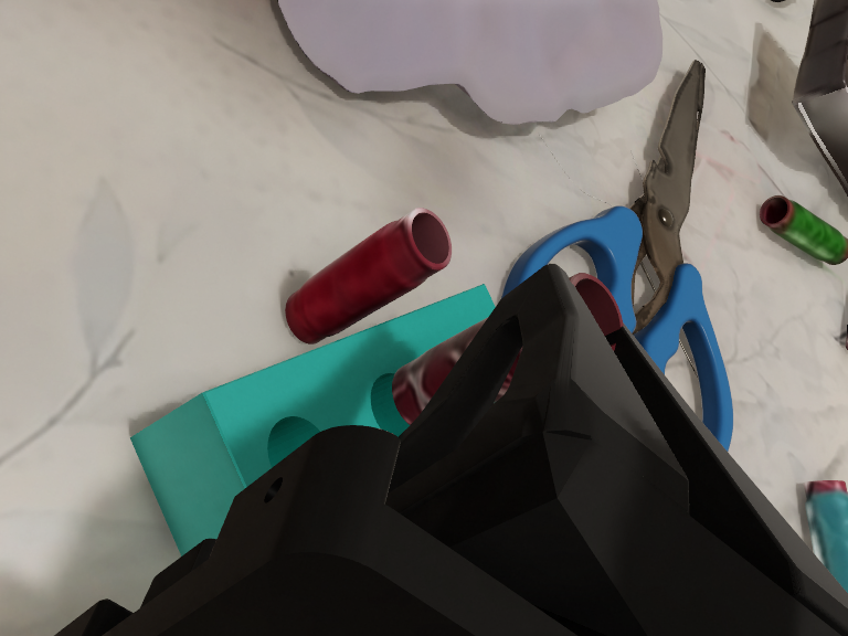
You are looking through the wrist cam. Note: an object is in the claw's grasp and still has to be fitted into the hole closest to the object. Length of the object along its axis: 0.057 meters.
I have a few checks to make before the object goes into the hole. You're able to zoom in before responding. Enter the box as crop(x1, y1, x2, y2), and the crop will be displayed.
crop(340, 340, 470, 470)
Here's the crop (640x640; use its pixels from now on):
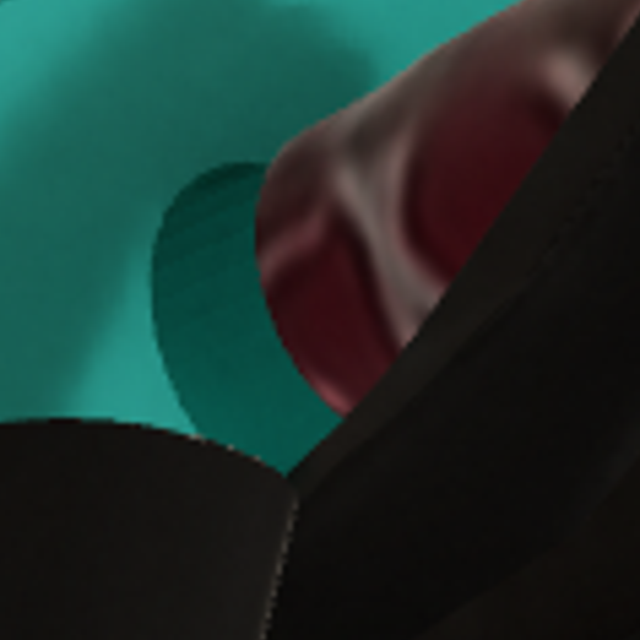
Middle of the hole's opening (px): (288, 338)
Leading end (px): (372, 288)
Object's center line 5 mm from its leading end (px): (436, 258)
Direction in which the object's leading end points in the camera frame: [-0.58, 0.34, 0.74]
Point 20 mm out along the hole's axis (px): (555, 224)

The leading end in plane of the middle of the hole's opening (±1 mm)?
No
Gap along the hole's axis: 3.9 mm
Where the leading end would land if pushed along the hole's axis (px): (323, 309)

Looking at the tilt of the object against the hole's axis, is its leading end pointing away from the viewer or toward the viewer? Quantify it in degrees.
0°

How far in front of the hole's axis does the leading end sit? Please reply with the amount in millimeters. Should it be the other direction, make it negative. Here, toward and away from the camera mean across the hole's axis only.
-2.5

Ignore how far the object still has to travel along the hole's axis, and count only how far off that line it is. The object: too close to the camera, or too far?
Too far

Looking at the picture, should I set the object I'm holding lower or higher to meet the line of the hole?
lower

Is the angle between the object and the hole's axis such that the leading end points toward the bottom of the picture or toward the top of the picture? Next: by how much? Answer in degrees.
1° down
